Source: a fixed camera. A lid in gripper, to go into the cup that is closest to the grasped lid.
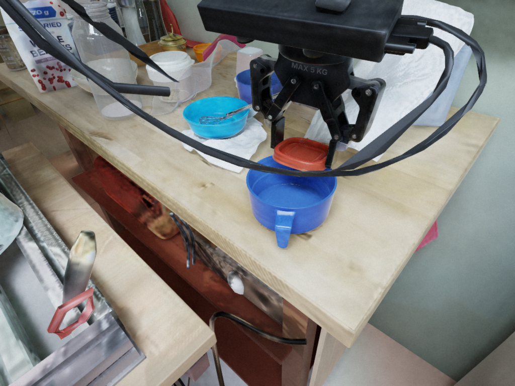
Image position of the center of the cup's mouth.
(291, 177)
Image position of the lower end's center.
(303, 157)
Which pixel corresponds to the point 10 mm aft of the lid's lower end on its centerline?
(304, 150)
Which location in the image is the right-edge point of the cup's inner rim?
(335, 180)
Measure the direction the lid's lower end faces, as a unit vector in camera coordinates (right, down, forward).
[-0.07, 0.83, 0.56]
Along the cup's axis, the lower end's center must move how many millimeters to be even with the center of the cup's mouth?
9.1 mm
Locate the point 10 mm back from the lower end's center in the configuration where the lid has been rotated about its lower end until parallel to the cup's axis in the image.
(304, 151)
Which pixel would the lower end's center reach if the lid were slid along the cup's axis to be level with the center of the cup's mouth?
(303, 164)
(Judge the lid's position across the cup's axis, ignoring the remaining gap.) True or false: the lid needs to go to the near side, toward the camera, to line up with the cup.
True
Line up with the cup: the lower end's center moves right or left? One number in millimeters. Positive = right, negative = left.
-13.7
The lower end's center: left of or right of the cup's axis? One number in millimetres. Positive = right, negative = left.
13.7
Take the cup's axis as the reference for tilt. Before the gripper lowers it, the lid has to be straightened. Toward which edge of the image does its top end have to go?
Left
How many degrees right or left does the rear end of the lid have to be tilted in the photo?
5° left.
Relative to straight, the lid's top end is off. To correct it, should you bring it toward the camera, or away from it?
toward
